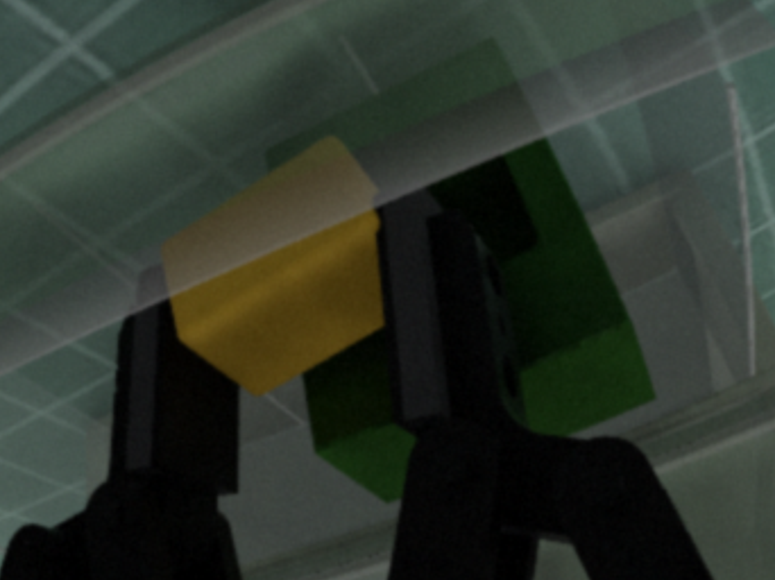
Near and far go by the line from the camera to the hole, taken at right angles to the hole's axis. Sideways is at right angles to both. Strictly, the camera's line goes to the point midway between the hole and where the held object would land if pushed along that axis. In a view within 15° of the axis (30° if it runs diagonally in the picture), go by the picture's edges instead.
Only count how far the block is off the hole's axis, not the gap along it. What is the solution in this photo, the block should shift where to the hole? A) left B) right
B

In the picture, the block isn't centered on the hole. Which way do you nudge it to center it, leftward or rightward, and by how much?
Rightward, 21.2 mm

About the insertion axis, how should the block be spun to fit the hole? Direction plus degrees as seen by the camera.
CW 8°

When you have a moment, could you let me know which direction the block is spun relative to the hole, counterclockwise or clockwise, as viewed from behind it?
Counterclockwise

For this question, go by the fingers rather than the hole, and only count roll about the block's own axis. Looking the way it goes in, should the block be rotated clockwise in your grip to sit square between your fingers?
Yes

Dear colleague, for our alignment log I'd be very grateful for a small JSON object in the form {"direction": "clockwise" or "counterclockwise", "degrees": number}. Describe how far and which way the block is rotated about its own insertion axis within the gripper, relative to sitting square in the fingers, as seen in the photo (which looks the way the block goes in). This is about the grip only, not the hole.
{"direction": "counterclockwise", "degrees": 19}

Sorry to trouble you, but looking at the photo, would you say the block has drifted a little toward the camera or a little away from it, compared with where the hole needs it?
toward

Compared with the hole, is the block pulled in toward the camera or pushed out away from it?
Pulled in

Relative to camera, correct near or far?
Far
